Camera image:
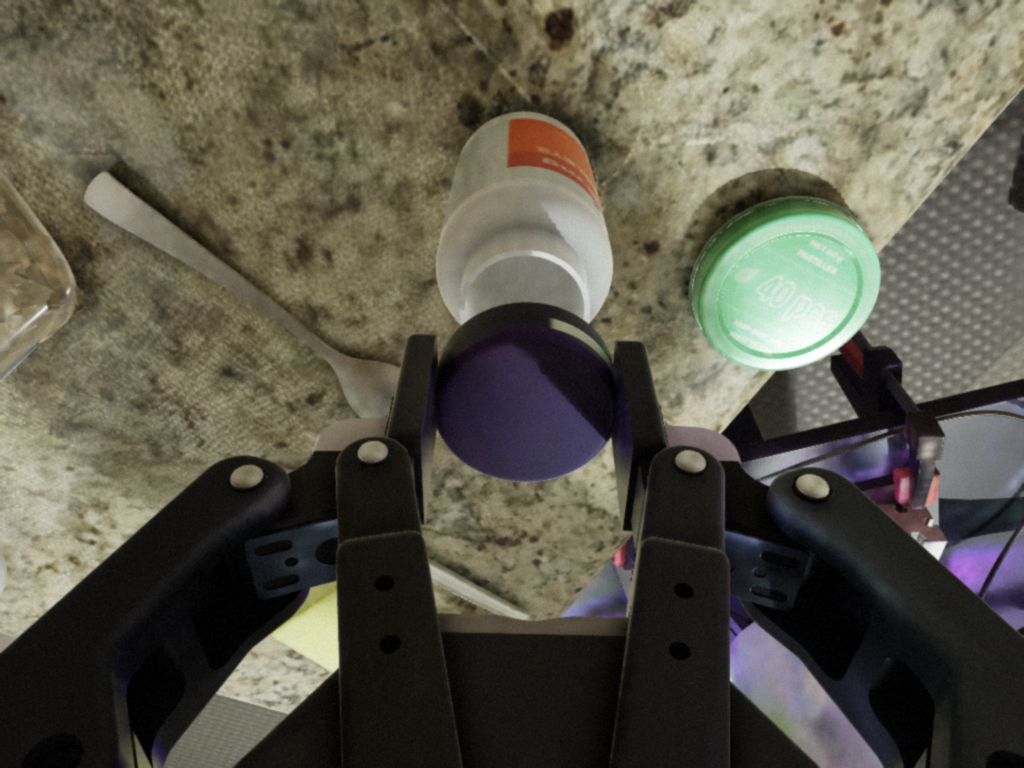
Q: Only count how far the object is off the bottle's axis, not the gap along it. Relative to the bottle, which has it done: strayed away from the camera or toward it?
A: away

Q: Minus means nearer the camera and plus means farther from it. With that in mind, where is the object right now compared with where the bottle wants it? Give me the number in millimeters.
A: +2.0 mm
